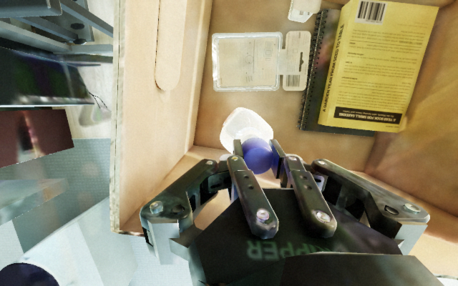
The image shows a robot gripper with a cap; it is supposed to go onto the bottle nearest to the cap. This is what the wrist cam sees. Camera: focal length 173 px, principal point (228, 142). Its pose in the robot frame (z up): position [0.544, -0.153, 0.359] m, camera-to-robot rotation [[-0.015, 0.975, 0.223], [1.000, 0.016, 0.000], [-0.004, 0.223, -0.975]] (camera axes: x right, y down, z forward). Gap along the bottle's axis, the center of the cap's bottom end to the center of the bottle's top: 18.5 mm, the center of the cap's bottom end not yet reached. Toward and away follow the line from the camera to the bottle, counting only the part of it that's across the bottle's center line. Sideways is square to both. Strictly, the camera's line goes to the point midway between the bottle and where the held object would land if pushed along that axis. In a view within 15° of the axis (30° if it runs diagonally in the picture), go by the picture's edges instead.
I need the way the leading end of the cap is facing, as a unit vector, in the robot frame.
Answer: [-0.17, -0.01, -0.99]

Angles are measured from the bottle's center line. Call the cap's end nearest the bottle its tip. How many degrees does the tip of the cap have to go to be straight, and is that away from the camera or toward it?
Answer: 9°, away from the camera
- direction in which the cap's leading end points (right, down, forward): [-0.01, -0.38, 0.92]
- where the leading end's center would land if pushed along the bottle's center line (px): (251, 146)

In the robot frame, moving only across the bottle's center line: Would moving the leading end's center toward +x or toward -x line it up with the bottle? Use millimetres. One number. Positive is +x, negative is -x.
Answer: -1.5
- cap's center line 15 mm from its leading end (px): (256, 157)
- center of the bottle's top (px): (251, 144)

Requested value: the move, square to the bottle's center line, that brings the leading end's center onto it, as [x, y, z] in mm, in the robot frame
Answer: [-1.5, -0.9, 0.0]

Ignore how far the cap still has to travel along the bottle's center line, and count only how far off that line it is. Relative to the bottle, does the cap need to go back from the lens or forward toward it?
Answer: Forward toward the lens, 1.7 mm.
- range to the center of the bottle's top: 18.8 cm
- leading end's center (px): (254, 150)
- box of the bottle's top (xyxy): [240, 134, 261, 154]
